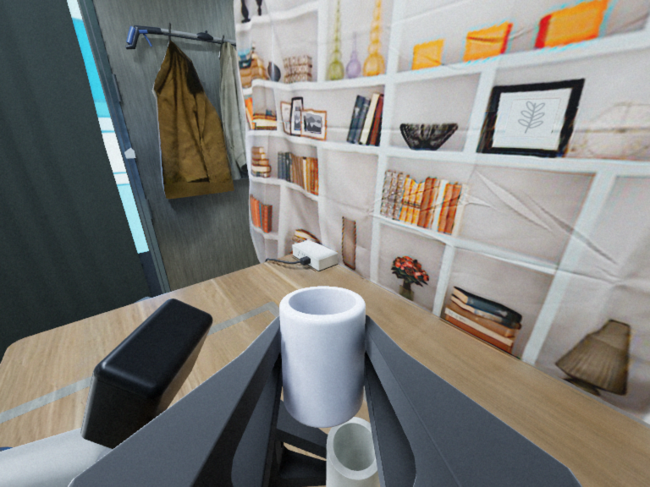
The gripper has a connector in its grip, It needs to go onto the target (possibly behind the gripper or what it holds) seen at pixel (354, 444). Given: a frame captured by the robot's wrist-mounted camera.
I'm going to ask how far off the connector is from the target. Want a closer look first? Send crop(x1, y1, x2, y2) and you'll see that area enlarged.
crop(210, 207, 490, 487)
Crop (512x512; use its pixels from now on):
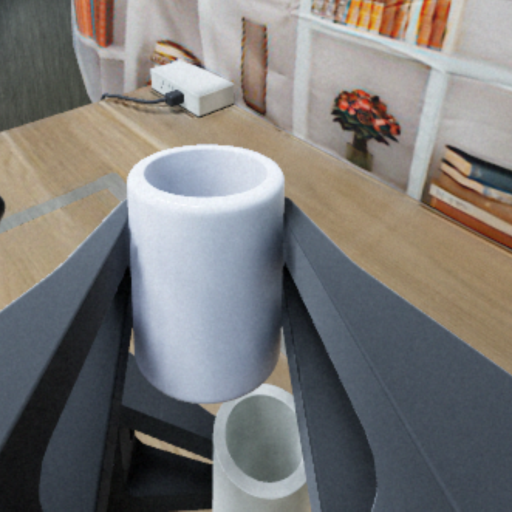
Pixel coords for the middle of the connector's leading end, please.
(207, 343)
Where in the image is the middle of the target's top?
(265, 434)
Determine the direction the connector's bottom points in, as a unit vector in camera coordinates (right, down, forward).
[0.01, 0.98, 0.18]
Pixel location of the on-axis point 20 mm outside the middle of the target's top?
(268, 381)
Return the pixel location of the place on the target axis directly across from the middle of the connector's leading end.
(270, 351)
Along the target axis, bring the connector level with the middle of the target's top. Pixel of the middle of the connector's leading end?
(208, 425)
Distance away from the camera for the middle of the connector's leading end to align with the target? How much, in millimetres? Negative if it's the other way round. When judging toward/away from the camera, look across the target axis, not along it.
-1.0
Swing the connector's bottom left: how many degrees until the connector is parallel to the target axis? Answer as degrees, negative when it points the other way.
1
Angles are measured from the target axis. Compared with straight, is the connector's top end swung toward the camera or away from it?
The top end is swung away from the camera.
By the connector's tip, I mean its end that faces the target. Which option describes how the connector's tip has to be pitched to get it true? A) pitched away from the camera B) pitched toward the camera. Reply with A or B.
A
